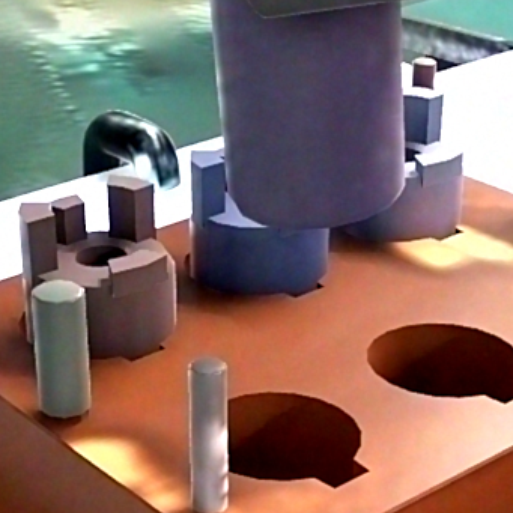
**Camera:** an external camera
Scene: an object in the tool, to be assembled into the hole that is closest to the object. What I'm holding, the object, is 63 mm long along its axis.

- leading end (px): (316, 191)
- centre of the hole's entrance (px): (285, 439)
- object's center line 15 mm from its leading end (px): (311, 107)
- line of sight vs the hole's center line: 58.0°
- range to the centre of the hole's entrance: 25.1 cm
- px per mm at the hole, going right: 5.8
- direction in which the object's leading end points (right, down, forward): [0.09, 0.84, 0.54]
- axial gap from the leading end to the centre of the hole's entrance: 40.3 mm
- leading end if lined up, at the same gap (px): (289, 223)
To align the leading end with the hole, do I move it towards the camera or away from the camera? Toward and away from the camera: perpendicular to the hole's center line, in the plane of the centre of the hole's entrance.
towards
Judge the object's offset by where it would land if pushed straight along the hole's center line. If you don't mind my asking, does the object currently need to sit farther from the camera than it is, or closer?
closer
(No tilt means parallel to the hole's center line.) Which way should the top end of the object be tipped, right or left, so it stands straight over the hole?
It should be tipped right.
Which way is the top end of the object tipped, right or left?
It's tipped left.
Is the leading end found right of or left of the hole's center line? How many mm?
4.2 mm right
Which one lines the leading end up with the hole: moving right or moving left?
left
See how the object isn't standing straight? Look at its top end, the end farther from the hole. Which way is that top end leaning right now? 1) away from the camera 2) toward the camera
2
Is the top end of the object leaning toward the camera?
Yes
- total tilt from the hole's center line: 5.8°
